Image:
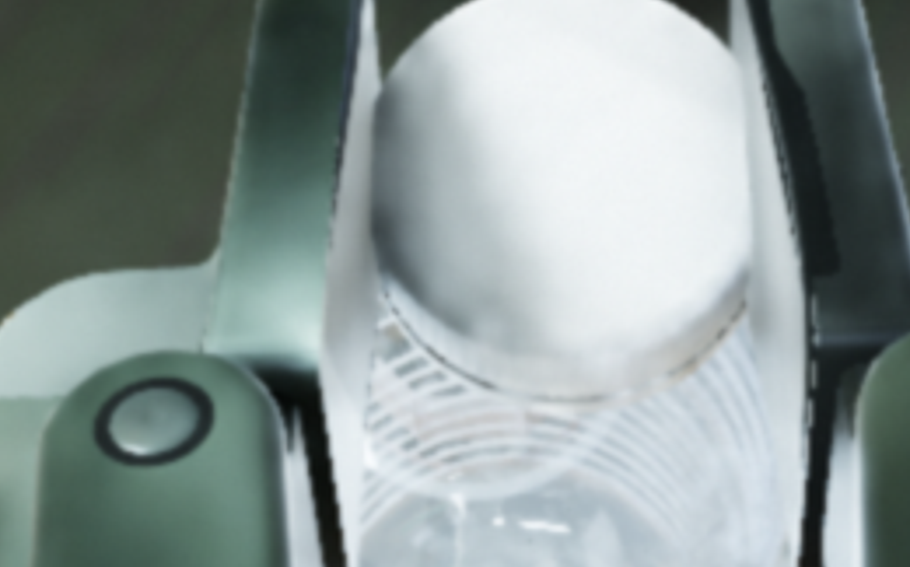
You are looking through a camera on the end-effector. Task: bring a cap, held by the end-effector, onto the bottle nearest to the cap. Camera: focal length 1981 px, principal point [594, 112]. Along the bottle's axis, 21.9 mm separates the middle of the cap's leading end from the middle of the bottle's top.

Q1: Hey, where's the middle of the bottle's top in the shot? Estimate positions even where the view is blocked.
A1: [466, 284]
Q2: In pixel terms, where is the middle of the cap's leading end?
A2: [569, 222]
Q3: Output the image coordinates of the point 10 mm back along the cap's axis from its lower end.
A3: [566, 166]
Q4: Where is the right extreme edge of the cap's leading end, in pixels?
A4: [766, 207]
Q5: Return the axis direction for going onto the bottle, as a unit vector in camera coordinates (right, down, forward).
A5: [-0.01, 0.42, 0.91]
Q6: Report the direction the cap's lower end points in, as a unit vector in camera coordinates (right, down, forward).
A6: [0.01, 0.42, 0.91]
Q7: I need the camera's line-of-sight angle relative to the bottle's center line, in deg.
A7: 20
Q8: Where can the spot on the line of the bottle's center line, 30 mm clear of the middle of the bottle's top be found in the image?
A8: [446, 132]
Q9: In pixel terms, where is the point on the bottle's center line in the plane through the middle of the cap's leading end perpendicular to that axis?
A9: [452, 179]
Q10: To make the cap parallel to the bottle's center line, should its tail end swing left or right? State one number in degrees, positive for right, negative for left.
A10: 1
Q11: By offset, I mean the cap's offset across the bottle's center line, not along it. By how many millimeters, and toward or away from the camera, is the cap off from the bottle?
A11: 4.0 mm toward the camera.
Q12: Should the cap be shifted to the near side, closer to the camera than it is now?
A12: No
